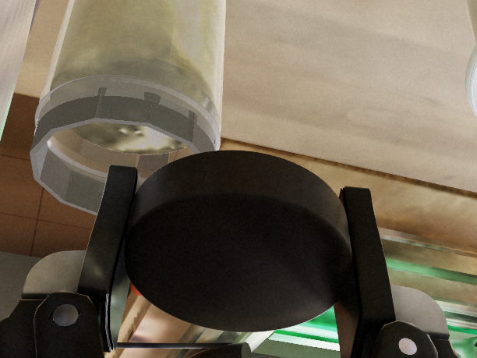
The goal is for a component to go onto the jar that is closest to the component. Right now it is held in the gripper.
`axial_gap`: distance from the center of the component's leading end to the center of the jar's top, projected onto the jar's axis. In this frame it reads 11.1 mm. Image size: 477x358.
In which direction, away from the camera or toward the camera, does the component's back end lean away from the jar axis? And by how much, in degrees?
11 degrees toward
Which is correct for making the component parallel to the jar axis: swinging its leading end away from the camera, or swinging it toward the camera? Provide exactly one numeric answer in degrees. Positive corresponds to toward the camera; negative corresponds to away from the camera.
11
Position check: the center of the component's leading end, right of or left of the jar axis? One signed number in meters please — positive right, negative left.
0.030
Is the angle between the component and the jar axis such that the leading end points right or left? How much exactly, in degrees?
1 degree right
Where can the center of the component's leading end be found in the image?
[238, 224]
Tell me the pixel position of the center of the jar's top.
[121, 174]
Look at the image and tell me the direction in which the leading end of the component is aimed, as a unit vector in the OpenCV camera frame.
[0.04, -0.57, 0.82]
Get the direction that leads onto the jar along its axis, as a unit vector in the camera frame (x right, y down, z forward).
[0.04, -0.71, 0.70]
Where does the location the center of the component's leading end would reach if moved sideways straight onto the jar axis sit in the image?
[114, 214]
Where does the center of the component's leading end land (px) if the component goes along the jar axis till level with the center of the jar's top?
[239, 184]
